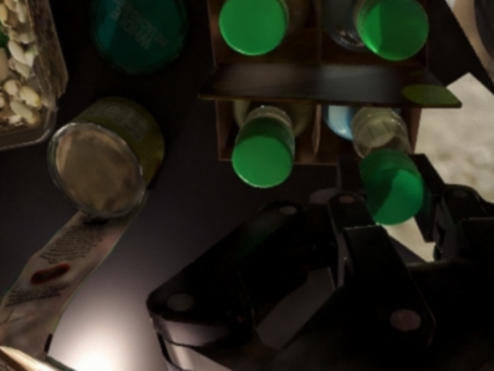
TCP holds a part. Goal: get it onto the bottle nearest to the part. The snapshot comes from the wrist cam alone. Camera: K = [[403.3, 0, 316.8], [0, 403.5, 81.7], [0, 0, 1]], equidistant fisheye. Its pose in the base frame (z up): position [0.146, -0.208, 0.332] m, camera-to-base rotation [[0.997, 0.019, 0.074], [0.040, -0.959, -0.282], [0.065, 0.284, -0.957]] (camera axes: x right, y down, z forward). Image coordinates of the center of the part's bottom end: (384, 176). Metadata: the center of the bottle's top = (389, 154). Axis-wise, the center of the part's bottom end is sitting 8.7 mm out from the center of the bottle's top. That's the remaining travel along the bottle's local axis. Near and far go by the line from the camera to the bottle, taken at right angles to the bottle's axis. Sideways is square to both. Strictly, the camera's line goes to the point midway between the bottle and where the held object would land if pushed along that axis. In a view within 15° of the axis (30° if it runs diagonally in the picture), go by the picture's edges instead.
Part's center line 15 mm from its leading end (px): (391, 193)
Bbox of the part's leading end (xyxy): [354, 148, 414, 203]
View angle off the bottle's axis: 30°
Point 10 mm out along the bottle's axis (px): (394, 165)
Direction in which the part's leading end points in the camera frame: [-0.02, -0.21, 0.98]
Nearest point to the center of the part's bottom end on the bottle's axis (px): (394, 164)
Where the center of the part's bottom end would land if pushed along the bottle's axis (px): (380, 166)

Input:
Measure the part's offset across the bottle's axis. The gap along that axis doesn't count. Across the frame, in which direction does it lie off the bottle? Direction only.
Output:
left

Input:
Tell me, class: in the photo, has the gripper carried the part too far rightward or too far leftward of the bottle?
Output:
It has carried it too far leftward.

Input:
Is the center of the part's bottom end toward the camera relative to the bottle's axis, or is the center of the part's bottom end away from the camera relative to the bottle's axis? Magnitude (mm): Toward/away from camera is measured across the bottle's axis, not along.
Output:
Away, 4 mm

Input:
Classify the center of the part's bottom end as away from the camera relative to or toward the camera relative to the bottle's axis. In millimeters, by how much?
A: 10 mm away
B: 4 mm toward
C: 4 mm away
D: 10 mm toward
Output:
C

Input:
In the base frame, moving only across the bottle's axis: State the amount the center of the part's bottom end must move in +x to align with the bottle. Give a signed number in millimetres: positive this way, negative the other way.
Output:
+3

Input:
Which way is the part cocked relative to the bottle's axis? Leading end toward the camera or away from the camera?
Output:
Away

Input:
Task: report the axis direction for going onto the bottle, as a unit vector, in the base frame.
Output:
[0.00, 0.00, -1.00]

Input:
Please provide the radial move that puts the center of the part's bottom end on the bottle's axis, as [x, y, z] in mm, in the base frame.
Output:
[3.2, 5.8, 0.0]

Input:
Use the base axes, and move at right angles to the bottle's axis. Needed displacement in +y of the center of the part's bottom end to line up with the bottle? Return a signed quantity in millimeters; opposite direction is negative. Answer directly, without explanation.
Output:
+6
